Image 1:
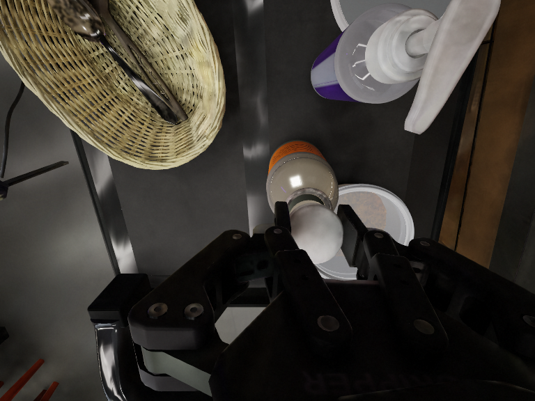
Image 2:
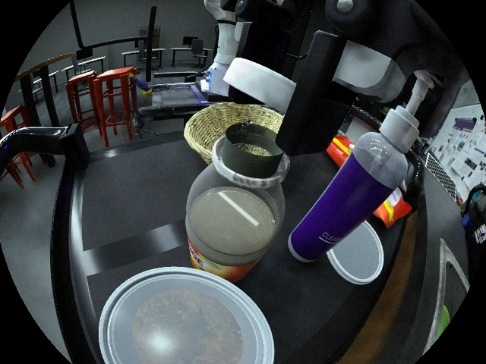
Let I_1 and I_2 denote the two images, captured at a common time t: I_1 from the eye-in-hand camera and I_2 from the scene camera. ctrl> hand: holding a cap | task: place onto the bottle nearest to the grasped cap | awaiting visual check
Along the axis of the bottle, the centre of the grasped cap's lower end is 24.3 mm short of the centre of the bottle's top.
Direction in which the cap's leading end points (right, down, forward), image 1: [0.03, -0.10, 0.99]
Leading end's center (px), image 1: [312, 231]
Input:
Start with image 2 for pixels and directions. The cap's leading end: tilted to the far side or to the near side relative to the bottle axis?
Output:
Near side
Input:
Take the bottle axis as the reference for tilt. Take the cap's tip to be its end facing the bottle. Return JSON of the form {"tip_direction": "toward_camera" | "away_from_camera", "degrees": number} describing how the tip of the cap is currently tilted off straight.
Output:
{"tip_direction": "toward_camera", "degrees": 10}
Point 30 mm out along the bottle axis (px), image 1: [313, 235]
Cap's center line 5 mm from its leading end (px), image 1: [313, 233]
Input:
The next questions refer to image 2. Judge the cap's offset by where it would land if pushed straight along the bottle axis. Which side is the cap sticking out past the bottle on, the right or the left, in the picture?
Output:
left
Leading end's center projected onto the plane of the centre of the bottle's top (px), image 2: [251, 152]
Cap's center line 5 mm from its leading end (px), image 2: [273, 88]
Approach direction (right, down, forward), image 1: [0.04, -0.37, 0.93]
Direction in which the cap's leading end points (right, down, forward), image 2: [-0.43, 0.73, 0.53]
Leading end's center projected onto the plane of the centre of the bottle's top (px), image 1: [308, 214]
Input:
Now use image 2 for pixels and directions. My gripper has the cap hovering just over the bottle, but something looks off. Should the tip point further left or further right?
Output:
Further right.
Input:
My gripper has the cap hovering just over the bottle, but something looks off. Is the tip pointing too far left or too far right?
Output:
Too far left.
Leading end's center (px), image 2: [267, 99]
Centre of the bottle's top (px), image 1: [308, 213]
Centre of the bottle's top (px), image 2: [253, 152]
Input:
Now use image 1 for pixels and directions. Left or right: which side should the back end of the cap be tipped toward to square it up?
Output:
Left
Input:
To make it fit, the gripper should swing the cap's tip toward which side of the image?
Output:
Right
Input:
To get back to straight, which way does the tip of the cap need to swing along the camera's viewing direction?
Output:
Toward the camera
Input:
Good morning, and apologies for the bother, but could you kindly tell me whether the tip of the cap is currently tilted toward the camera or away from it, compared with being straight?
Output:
Away
